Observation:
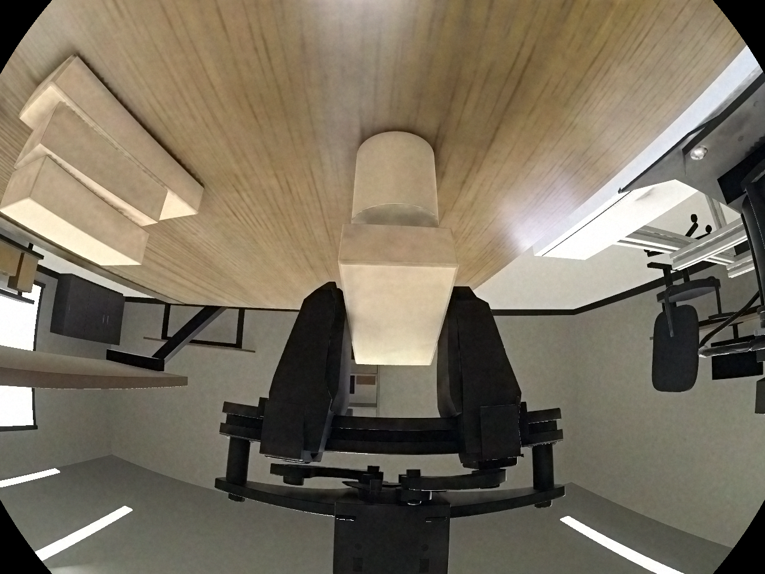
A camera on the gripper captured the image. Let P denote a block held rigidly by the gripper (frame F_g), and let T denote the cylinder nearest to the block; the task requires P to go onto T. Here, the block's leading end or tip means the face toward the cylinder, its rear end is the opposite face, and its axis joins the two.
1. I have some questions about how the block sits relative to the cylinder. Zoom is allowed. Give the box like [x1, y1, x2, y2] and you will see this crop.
[260, 150, 490, 380]
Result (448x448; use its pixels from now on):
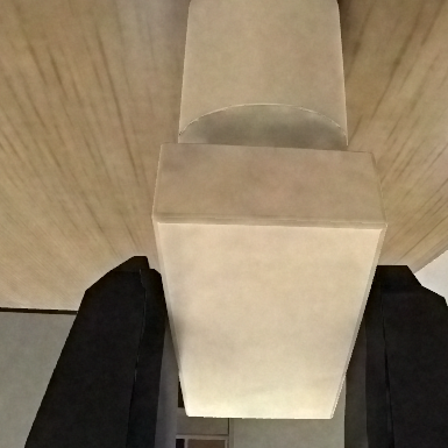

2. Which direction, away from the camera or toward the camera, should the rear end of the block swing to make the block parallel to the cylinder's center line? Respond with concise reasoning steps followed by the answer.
If it were straight, the block would be seen about 76° from end-on
It's seen about 53° from end-on
Its rear end leans 76 - 53 = 23° toward the camera, so its leading end points away from the camera
=> away

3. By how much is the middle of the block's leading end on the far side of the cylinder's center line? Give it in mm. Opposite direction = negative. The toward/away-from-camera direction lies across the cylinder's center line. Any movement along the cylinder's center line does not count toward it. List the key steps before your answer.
Leading end at [264, 276], cylinder at [262, 148]
Gap along the axis ≈ 20.1 mm
Pushed straight on, it lands at [264, 172]
Its miss has a component of 23.7 px away from the camera
Scale that way ≈ 2.33 px/mm
Offset = 23.7 / 2.33 = 10.2 mm
=> 10.2

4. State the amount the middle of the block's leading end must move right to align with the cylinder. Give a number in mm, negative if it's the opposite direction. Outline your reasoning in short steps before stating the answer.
Leading end at [264, 276], cylinder at [262, 148]
Gap along the axis ≈ 20.1 mm
Pushed straight on, it lands at [264, 172]
Its miss has a component of 1.9 px right
Scale that way ≈ 5.57 px/mm
Offset = 1.9 / 5.57 = 0.3 mm
=> -0.3

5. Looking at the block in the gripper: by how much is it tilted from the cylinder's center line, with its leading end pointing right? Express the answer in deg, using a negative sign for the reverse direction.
0

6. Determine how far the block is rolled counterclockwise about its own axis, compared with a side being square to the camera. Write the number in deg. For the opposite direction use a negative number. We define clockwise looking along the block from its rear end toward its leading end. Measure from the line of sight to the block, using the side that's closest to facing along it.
-1

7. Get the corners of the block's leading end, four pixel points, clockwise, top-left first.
[160, 142], [376, 147], [329, 361], [192, 358]

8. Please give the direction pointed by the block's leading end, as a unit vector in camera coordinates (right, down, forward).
[0.03, -0.79, 0.62]

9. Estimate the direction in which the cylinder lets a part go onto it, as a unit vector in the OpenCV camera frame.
[0.02, -0.97, 0.25]

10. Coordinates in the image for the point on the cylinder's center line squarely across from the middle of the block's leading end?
[262, 261]
